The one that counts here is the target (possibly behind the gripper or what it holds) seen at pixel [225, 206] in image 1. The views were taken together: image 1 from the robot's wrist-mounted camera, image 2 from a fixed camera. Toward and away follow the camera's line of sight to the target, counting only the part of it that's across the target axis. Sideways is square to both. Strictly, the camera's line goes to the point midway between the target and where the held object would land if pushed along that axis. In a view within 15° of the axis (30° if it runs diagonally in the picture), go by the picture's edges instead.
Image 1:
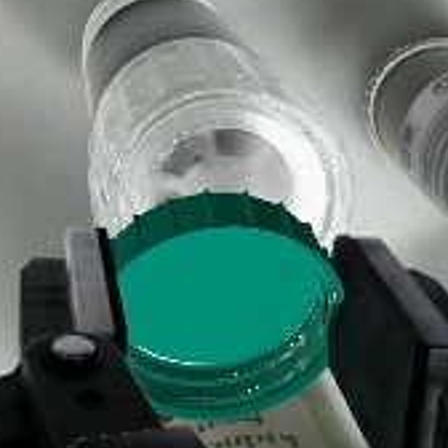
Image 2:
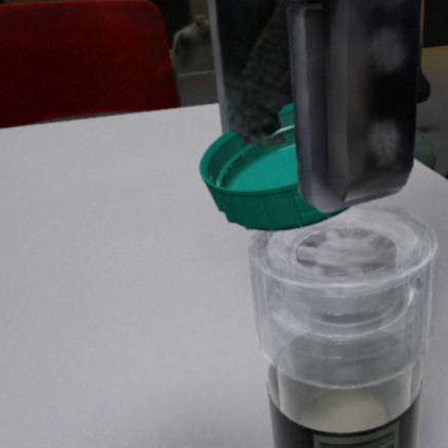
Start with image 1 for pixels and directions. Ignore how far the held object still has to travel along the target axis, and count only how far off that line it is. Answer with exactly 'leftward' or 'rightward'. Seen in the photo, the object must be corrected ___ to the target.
rightward
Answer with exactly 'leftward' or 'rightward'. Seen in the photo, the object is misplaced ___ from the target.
leftward
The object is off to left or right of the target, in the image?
Left
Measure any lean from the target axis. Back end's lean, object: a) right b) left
b
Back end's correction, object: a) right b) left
a
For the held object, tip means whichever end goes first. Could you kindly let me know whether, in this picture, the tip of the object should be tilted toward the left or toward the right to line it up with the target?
The tip should be tilted toward the left.
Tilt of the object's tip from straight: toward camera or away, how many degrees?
Toward, 14°
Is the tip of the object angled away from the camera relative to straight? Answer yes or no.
no
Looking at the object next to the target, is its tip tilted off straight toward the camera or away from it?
Its tip is tilted off toward the camera.
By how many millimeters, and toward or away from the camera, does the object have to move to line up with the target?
5.7 mm toward the camera.
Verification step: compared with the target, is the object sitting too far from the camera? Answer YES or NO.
YES
